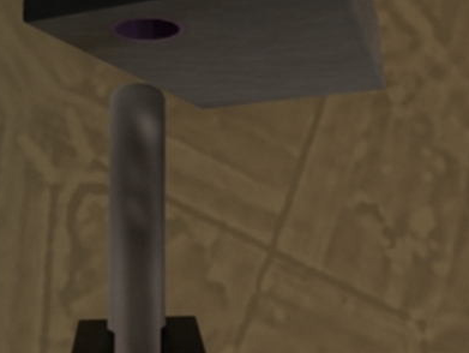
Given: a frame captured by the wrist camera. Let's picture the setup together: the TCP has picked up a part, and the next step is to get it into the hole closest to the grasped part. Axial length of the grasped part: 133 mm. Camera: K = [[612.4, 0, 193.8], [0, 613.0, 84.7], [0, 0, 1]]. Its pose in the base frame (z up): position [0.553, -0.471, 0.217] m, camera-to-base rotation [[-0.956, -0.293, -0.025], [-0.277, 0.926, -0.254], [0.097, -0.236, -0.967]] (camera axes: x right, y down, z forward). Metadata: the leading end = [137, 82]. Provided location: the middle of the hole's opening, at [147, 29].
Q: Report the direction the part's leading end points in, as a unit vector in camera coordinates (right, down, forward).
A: [-0.02, -0.99, 0.12]
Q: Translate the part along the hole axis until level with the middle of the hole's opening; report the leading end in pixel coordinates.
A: [136, 33]
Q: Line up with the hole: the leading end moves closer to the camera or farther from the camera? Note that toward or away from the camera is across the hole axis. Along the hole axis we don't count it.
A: Closer
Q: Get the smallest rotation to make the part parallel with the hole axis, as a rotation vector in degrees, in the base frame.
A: [7, 2, 0]
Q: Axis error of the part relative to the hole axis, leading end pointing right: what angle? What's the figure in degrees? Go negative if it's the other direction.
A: +0.3
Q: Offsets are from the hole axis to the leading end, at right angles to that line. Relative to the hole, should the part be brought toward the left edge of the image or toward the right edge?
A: It should be brought toward the right edge.
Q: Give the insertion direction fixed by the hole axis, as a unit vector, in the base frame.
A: [0.31, -0.95, 0.00]
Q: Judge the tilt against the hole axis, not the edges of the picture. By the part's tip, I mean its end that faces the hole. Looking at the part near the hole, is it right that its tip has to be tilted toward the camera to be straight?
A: No
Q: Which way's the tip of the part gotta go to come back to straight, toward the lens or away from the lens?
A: Away
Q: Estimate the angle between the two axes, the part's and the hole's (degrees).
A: 7.0°
